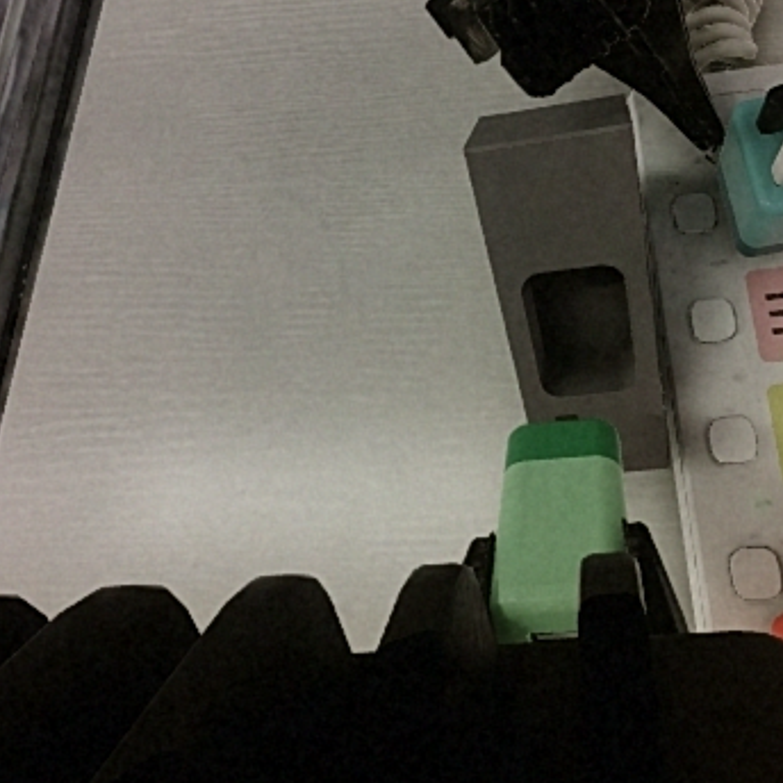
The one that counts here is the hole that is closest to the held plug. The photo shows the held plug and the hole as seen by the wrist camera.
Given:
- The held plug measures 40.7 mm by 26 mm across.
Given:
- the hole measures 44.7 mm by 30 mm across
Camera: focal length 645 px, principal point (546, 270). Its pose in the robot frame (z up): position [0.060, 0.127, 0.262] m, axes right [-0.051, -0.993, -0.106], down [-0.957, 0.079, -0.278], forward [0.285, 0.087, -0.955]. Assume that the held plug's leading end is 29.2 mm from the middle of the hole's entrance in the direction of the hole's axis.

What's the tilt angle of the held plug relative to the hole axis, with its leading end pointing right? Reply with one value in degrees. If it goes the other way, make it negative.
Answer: -1

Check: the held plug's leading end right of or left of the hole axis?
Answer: left

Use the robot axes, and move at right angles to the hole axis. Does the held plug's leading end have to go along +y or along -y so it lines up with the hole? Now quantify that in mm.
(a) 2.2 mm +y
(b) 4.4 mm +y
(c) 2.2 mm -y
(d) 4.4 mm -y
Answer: d

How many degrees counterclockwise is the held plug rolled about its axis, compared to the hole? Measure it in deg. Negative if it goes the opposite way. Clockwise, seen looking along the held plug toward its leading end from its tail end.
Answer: -3

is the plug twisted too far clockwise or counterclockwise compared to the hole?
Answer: clockwise

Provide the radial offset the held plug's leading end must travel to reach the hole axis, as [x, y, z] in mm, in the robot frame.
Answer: [8.7, -4.4, 8.5]

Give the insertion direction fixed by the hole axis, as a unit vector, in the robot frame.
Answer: [0.70, 0.00, -0.72]

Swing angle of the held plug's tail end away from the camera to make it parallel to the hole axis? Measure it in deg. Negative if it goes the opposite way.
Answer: 0

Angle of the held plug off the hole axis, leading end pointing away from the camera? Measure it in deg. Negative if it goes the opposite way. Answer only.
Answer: 0

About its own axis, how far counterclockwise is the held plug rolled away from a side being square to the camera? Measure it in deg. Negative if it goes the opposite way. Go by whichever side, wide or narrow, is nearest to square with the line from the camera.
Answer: 6

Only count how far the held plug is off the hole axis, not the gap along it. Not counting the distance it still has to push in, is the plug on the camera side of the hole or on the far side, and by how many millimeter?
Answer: On the far side, 12.5 mm.

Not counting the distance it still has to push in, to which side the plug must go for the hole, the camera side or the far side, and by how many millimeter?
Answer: To the camera side, 12.5 mm.

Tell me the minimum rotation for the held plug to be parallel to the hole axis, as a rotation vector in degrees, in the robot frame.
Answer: [-1, 1, -1]

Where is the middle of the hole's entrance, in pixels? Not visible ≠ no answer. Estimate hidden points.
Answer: (581, 334)

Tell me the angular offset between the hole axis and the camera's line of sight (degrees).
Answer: 34

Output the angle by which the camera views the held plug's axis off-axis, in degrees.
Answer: 43

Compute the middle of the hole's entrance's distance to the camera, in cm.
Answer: 19.3 cm

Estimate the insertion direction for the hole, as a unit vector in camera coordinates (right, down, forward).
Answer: [0.04, -0.47, 0.88]

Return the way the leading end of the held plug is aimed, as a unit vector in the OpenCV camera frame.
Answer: [0.03, -0.48, 0.88]

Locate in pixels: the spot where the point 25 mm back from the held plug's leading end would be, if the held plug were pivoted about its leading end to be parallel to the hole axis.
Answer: (568, 509)

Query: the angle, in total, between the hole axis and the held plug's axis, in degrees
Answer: 1
